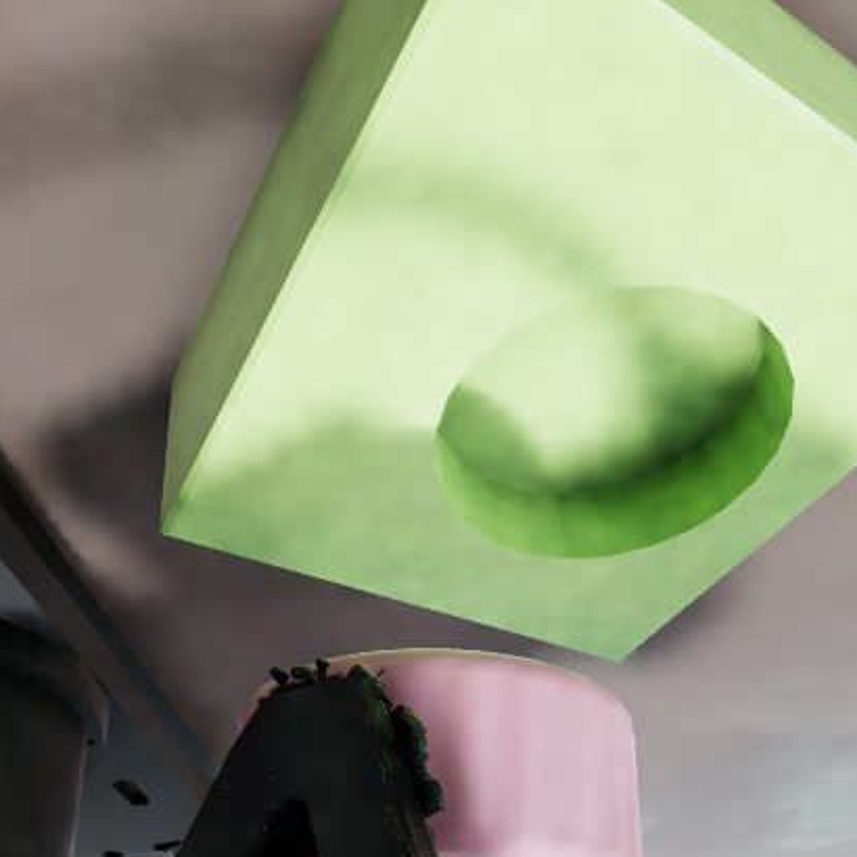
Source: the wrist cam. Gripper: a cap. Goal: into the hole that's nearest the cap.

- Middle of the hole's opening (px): (612, 442)
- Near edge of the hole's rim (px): (604, 289)
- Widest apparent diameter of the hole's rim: 371 px
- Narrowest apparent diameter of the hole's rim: 259 px
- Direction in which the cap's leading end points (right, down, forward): [0.01, -0.93, 0.38]
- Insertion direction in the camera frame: [-0.10, -0.83, 0.55]
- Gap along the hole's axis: 39.1 mm
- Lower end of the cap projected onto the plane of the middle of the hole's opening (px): (415, 509)
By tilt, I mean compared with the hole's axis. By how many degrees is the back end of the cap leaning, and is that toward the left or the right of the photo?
8°, toward the left.
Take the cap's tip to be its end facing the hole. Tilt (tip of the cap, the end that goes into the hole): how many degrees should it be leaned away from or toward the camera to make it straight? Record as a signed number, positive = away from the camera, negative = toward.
10°
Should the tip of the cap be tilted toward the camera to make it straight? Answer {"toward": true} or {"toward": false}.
{"toward": false}
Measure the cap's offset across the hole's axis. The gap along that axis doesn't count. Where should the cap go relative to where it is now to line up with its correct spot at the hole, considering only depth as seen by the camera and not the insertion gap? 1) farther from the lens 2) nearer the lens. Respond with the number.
2
